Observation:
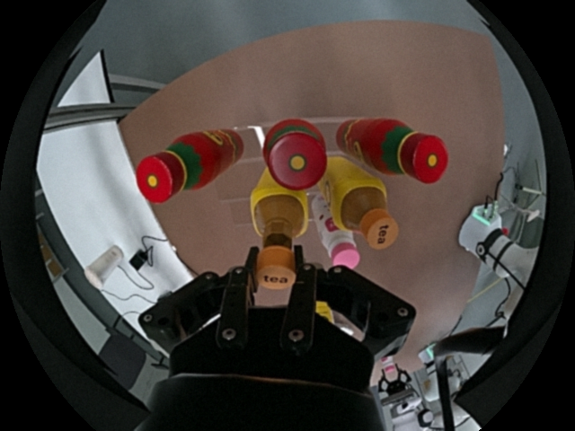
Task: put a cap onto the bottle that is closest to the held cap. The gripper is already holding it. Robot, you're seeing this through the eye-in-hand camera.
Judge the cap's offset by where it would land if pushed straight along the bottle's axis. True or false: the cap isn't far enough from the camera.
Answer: False
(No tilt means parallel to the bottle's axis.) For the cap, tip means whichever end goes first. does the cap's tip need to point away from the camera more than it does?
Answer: yes
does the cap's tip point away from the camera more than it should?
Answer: no
